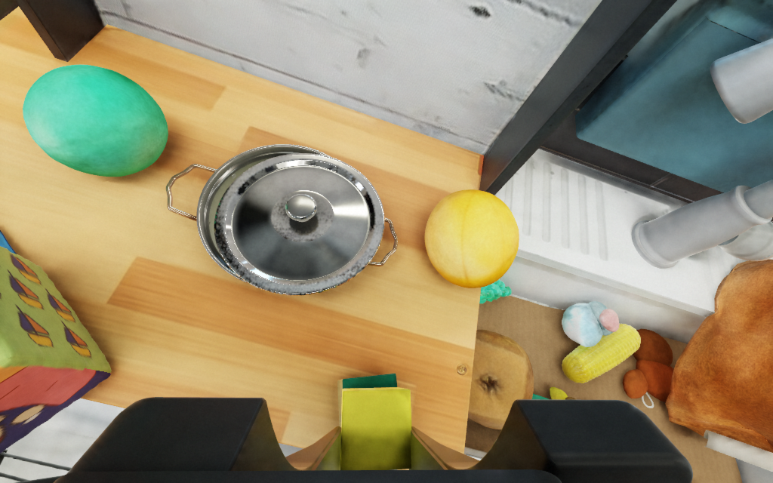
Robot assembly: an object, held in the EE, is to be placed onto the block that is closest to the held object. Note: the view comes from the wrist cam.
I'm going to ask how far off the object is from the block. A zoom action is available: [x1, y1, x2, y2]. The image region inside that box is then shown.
[250, 293, 440, 483]
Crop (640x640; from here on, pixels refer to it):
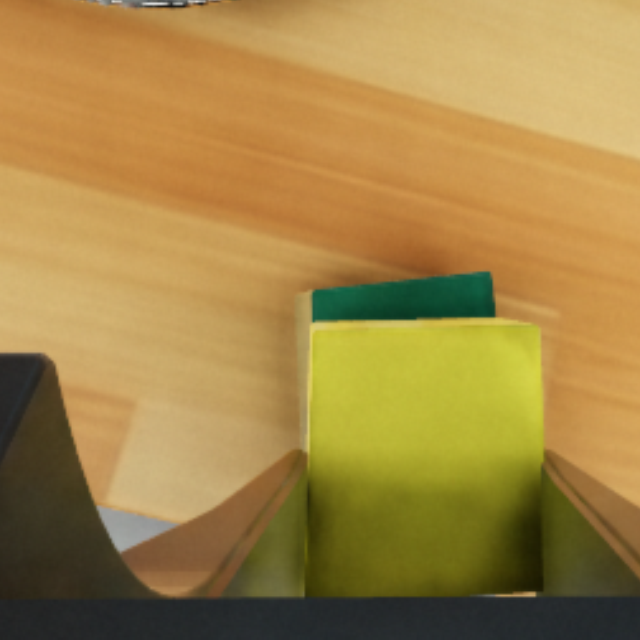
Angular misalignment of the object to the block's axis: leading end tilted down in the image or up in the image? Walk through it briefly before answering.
Leading end at (407, 429)
20 mm back along its center line: (421, 448)
If it were straight, that would be at (434, 442)
The difference has a component of 5.7 px down in the image
At about 8.71 px/mm, that's 5.7 / 8.71 = 0.7 mm
Its back end leans asin(0.7 / 20) = 2° that way, so its leading end points up in the image
Answer: up
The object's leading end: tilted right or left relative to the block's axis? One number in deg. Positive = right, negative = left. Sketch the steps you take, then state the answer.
Leading end at (407, 429)
20 mm back along its center line: (421, 448)
If it were straight, that would be at (434, 442)
The difference has a component of 12.6 px left
At about 7.47 px/mm, that's 12.6 / 7.47 = 1.7 mm
Its back end leans asin(1.7 / 20) = 5° that way, so its leading end points right
Answer: 5
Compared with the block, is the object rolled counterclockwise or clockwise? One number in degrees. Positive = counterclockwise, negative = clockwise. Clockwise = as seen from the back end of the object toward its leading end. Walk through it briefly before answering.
Across its leading end, its midline runs from (306, 432) to (505, 425)
Matched to the block, that would run from (306, 440) to (505, 417)
So it's rolled about 4° clockwise
Answer: -4
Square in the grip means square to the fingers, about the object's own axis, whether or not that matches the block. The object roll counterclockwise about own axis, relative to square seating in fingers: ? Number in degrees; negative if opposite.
1
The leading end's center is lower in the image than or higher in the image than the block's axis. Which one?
lower
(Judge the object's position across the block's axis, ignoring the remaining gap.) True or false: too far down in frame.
True
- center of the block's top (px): (411, 382)
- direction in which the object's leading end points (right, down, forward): [-0.14, 0.38, 0.92]
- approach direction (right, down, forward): [-0.22, 0.40, 0.89]
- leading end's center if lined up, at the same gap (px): (414, 383)
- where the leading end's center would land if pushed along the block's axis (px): (405, 427)
